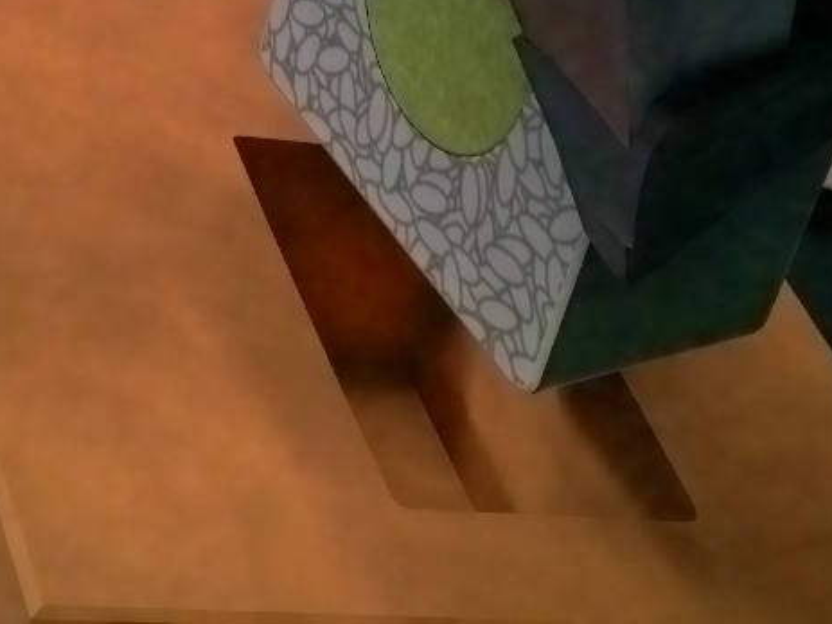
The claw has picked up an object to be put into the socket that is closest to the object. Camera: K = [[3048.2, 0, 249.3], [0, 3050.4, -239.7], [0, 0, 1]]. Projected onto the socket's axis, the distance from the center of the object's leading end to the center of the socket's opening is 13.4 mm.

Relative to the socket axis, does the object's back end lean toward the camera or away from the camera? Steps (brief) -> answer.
Leading end at (498, 199)
10 mm back along its center line: (536, 91)
If it were straight, that would be at (549, 87)
The difference has a component of 8.2 px toward the camera
At about 6.91 px/mm, that's 8.2 / 6.91 = 1.2 mm
Its back end leans asin(1.2 / 10) = 7° that way, so its leading end points away from the camera
Answer: toward
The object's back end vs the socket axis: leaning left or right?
left
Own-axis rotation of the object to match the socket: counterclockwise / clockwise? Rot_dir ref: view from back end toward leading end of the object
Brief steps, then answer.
Across its leading end, its midline runs from (365, 41) to (646, 375)
Matched to the socket, that would run from (418, 37) to (589, 384)
So it's rolled about 14° counterclockwise
Answer: clockwise
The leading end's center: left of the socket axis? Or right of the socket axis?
left
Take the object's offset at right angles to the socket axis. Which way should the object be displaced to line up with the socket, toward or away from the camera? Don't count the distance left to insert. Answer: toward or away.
away
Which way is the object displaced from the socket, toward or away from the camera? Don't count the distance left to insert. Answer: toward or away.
toward
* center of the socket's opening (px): (453, 318)
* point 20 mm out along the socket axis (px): (552, 103)
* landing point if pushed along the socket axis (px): (432, 342)
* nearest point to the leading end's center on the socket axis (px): (518, 177)
